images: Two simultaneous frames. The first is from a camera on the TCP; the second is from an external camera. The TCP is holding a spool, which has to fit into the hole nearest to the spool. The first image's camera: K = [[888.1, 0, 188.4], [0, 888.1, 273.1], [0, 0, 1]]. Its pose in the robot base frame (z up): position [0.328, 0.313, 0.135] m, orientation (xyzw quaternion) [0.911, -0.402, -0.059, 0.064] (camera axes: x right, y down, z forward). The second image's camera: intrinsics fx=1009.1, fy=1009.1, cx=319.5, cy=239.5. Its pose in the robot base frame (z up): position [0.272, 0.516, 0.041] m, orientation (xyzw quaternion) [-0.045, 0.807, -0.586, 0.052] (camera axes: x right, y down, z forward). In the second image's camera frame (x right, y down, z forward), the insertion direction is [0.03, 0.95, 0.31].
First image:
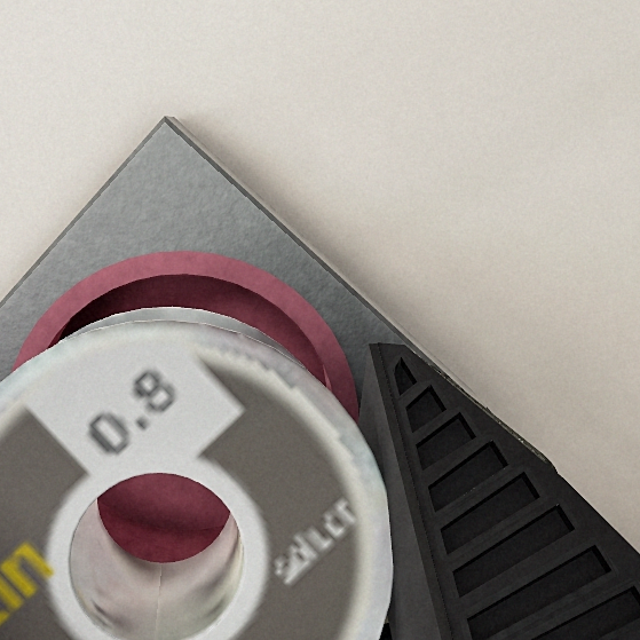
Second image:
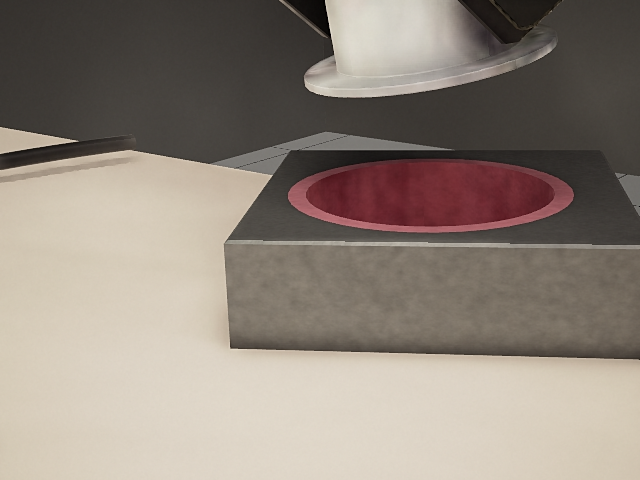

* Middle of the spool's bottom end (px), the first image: [164, 493]
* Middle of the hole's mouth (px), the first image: [179, 427]
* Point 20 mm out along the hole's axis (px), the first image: [171, 468]
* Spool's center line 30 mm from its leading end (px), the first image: [161, 559]
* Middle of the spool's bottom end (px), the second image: [429, 64]
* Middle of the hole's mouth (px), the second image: [428, 190]
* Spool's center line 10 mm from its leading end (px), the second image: [422, 20]
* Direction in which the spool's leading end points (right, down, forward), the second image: [0.19, 0.92, 0.33]
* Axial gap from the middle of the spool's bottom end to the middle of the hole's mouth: 30.0 mm
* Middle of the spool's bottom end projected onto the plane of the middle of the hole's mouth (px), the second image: [429, 190]
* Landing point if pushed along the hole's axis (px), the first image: [178, 427]

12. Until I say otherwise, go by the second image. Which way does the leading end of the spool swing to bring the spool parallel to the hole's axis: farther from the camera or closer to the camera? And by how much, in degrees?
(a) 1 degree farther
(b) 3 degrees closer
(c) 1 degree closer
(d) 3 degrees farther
b

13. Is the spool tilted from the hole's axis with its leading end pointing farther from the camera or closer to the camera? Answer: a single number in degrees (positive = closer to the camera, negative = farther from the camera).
-3

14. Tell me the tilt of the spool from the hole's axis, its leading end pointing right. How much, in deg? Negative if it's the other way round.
9

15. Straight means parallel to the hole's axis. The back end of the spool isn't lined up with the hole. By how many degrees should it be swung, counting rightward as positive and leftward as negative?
+9°

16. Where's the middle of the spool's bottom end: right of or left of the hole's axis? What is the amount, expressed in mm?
Right, 0.1 mm

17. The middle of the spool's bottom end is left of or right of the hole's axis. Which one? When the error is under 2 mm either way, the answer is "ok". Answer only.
ok

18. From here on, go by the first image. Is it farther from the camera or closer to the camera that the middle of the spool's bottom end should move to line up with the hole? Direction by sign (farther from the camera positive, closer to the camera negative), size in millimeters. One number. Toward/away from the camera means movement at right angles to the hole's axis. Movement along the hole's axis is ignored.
0.0
